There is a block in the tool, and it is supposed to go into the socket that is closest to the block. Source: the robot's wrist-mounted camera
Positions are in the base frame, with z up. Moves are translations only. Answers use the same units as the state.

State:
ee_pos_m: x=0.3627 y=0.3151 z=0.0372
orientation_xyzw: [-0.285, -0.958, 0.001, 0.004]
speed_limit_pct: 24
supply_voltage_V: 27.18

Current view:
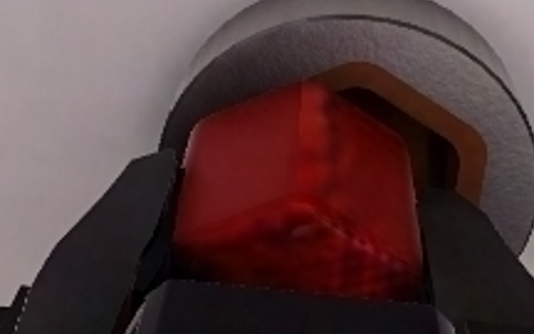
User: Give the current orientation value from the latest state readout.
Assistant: [-0.285, -0.958, 0.001, 0.004]
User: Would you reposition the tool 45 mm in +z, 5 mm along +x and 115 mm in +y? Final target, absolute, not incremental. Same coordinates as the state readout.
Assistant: x=0.3677 y=0.4301 z=0.0822
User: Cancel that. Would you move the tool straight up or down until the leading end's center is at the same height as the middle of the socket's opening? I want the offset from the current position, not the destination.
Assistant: x=0.0000 y=0.0000 z=-0.0012
